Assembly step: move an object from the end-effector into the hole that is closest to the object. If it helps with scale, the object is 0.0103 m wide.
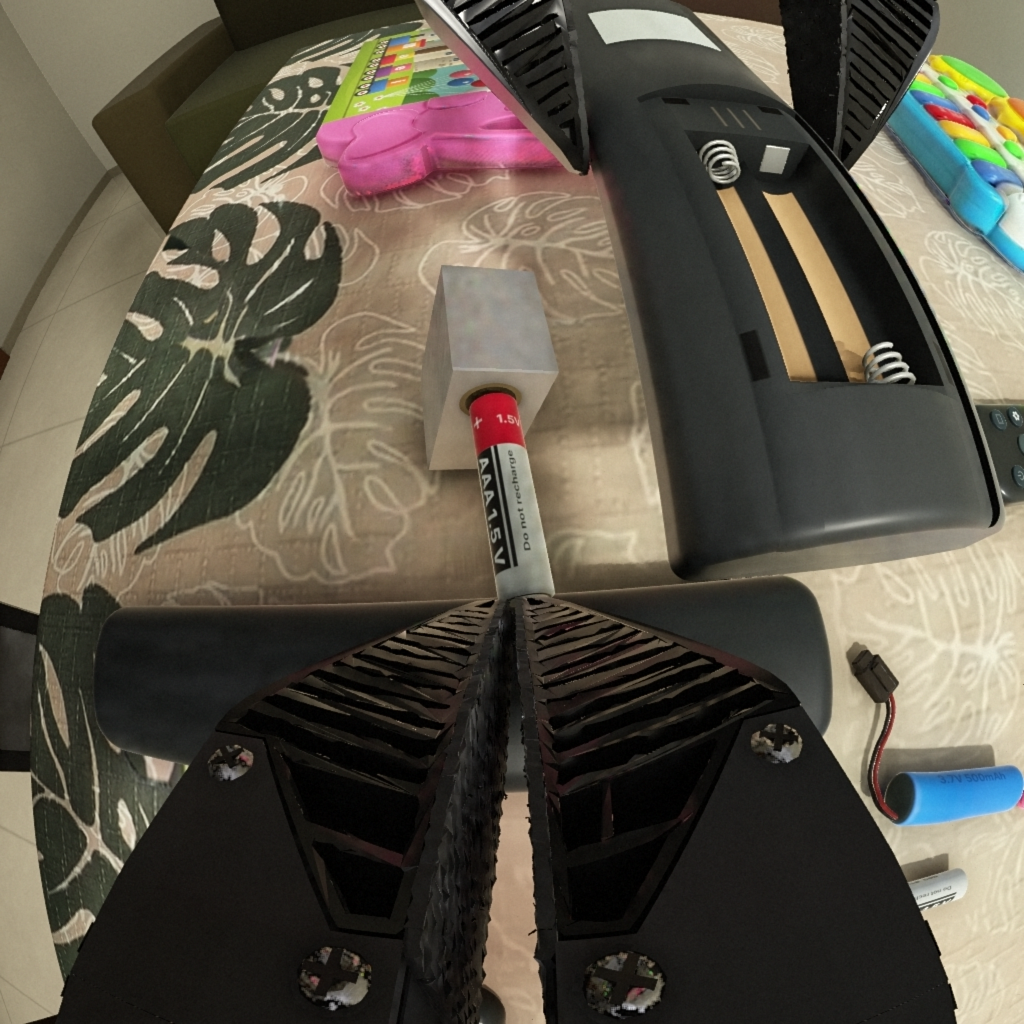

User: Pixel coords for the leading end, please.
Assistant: (492, 402)
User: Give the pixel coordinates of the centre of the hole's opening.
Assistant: (490, 401)
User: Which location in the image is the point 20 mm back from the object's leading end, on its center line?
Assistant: (506, 482)
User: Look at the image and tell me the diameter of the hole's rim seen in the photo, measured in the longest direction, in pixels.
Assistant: 51
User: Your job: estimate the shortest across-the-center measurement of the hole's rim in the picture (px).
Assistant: 28
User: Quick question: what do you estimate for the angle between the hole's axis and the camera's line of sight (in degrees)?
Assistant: 57
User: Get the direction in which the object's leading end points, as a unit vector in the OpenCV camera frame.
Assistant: [-0.16, -0.90, 0.41]
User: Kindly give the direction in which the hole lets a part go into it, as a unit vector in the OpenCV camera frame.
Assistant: [-0.15, -0.92, 0.36]
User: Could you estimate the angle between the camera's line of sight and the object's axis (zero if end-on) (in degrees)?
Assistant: 53
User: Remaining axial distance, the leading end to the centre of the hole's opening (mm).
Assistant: 1.8 mm
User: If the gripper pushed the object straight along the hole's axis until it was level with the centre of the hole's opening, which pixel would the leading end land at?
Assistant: (491, 395)
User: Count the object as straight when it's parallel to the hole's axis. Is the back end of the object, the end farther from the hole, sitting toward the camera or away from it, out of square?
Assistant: Toward the camera
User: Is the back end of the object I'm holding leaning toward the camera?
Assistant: Yes.
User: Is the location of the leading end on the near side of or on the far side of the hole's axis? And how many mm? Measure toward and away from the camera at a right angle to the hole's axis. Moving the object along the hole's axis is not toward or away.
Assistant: 2.5 mm to the near side
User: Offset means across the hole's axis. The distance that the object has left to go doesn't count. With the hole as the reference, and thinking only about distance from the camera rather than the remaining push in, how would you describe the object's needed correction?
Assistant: Further from the camera
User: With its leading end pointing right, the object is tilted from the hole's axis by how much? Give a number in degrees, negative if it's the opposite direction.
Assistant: -1
